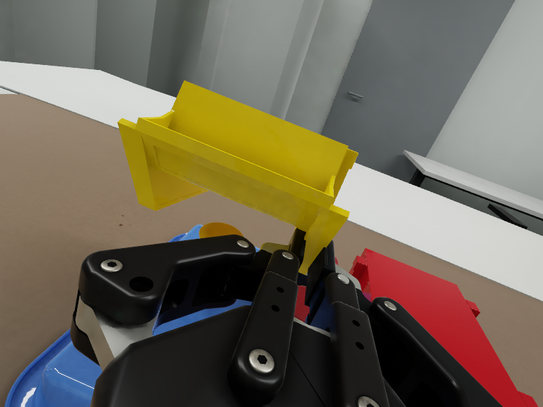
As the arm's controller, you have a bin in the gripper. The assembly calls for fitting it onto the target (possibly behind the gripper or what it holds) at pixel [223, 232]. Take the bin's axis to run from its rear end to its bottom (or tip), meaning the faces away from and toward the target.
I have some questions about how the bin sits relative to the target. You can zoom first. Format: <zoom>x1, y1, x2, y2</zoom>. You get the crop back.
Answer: <zoom>70, 97, 380, 407</zoom>
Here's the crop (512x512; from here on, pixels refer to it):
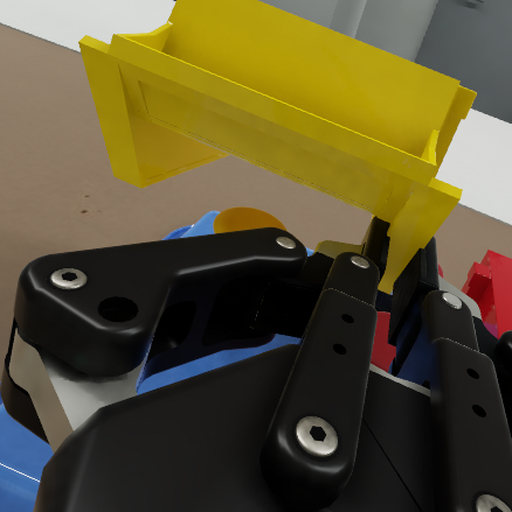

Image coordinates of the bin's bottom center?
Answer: [290, 194]

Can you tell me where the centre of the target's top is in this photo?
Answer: [252, 224]

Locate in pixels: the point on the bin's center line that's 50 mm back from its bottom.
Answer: [326, 102]

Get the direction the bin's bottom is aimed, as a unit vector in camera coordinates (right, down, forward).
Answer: [-0.37, 0.91, 0.21]

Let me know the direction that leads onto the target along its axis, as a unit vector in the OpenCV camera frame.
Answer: [-0.31, 0.86, 0.41]

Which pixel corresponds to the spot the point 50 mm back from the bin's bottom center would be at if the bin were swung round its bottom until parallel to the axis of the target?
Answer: [319, 103]

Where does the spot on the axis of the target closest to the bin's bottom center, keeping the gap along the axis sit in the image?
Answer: [264, 186]

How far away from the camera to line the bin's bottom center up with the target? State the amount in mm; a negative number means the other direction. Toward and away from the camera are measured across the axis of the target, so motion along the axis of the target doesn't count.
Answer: 0.2

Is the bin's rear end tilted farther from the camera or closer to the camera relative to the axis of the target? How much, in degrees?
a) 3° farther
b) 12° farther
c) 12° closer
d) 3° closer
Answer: b

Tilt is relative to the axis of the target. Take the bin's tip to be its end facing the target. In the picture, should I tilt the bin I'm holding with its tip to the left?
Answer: No

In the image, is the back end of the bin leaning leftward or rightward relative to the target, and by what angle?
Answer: Rightward, 4°

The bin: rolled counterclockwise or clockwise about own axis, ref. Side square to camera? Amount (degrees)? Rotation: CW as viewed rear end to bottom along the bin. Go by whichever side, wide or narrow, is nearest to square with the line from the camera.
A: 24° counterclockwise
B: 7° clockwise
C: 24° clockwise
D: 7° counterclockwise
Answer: B
